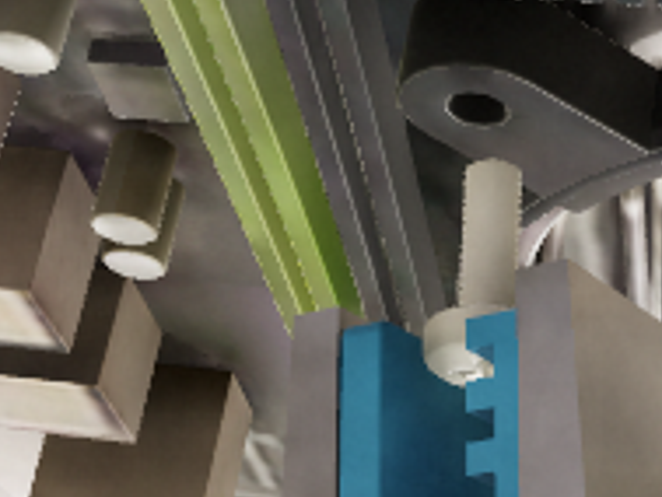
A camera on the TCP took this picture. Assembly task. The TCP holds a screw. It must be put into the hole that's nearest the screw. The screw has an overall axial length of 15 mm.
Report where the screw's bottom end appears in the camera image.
(493, 168)
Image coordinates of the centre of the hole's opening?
(476, 110)
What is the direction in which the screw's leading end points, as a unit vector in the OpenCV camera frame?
[0.05, -0.91, 0.42]
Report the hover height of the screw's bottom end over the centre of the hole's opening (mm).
5.5
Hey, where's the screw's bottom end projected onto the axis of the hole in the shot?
(465, 177)
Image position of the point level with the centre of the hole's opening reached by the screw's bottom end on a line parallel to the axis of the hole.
(504, 100)
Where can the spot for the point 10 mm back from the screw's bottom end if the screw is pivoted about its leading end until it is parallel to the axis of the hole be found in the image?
(472, 298)
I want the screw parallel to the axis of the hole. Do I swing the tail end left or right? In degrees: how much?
6° left
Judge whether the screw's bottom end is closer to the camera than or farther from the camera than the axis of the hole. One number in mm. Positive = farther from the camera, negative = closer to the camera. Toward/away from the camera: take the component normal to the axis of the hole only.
-2.0
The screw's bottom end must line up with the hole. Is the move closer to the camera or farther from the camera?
farther
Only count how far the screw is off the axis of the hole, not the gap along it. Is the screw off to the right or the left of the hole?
It's off to the right.
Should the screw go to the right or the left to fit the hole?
It should go to the left.
